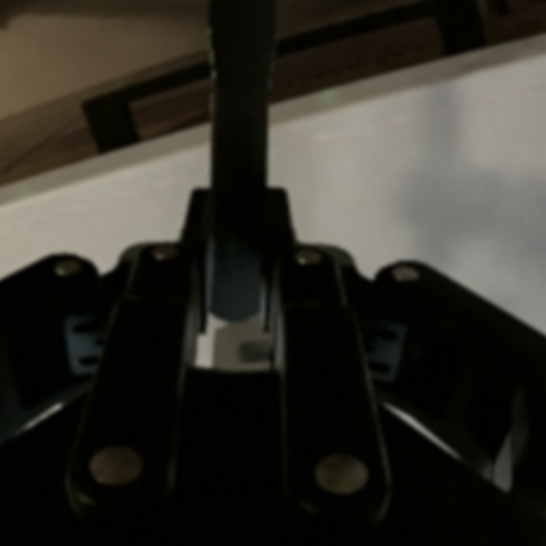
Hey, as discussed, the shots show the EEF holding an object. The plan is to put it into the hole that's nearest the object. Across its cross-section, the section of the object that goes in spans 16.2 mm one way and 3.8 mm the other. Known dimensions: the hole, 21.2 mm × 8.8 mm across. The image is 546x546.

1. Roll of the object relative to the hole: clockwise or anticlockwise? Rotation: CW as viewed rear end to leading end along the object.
Anticlockwise

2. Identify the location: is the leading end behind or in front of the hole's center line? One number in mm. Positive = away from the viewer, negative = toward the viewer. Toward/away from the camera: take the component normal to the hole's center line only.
1.3

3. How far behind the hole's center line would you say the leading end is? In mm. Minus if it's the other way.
1.3

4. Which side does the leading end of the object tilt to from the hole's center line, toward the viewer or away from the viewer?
Toward

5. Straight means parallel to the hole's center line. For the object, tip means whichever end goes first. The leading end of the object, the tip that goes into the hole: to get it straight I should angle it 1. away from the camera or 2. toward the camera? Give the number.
1

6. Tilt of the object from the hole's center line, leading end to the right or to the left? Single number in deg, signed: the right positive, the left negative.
-12

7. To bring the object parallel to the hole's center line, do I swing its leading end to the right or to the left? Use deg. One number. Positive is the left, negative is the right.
-12

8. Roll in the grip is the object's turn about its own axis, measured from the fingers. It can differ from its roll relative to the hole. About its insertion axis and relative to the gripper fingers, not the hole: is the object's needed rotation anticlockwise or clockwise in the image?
clockwise

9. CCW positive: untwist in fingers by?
-9°

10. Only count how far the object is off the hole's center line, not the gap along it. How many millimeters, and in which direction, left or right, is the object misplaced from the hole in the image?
9.0 mm, left
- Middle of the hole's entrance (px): (272,350)
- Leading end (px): (235,322)
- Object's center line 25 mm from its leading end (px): (237,240)
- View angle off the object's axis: 61°
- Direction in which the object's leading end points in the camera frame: [-0.02, 0.96, 0.29]

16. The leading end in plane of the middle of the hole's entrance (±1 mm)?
No
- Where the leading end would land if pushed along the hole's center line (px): (242,353)
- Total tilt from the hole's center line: 20°
